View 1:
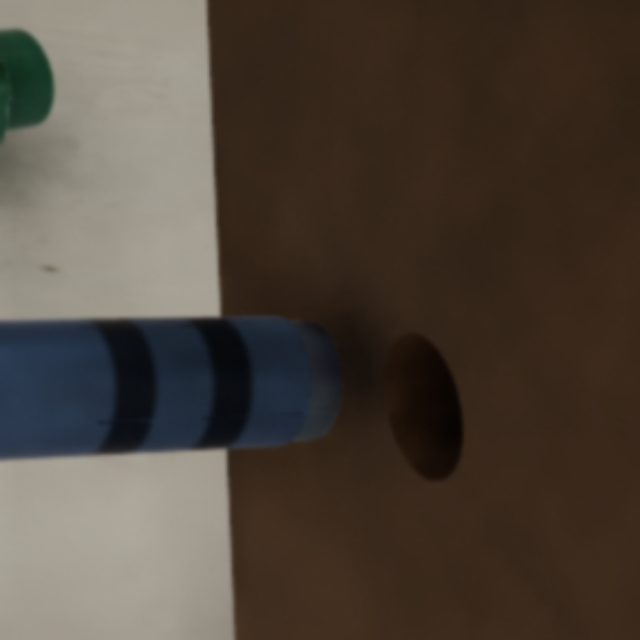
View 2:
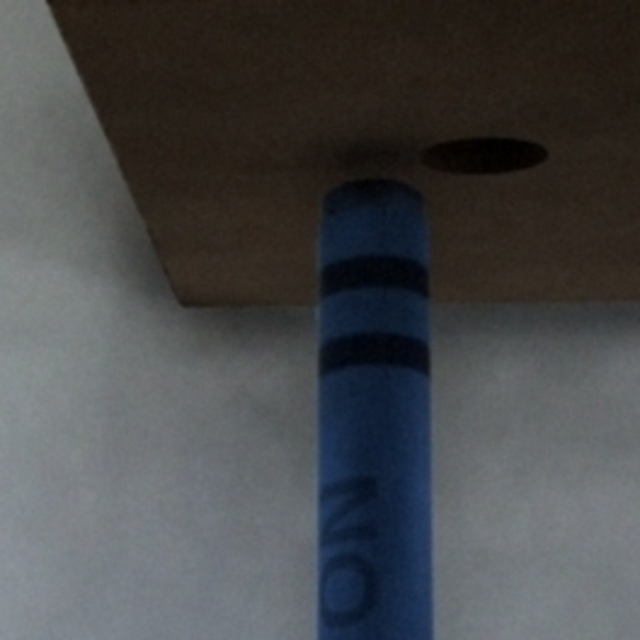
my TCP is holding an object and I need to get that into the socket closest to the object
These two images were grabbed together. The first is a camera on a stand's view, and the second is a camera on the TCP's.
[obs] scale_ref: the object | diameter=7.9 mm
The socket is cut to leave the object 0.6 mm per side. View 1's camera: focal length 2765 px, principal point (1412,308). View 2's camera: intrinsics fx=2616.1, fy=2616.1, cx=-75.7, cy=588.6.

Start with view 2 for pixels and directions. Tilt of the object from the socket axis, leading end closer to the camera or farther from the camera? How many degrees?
Farther, 10°

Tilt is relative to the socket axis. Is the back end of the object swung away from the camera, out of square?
No

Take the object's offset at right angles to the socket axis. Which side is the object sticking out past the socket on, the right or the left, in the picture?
left

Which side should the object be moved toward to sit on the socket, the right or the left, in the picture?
right

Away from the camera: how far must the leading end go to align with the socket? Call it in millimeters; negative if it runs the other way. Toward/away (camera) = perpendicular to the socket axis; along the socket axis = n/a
0.0
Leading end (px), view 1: (315,379)
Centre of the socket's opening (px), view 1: (422,407)
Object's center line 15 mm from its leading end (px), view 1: (71,387)
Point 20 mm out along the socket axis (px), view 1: (89,477)
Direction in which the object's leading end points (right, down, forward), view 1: [0.62, -0.01, 0.78]
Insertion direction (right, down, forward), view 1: [0.66, -0.17, 0.73]
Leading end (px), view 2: (372,197)
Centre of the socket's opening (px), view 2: (482,156)
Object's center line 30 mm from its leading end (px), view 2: (374,598)
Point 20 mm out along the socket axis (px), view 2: (481,433)
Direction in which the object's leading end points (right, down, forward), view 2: [0.04, -0.96, 0.29]
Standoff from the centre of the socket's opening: 2.8 mm
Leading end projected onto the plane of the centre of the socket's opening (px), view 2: (373,159)
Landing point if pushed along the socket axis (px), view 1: (358,371)
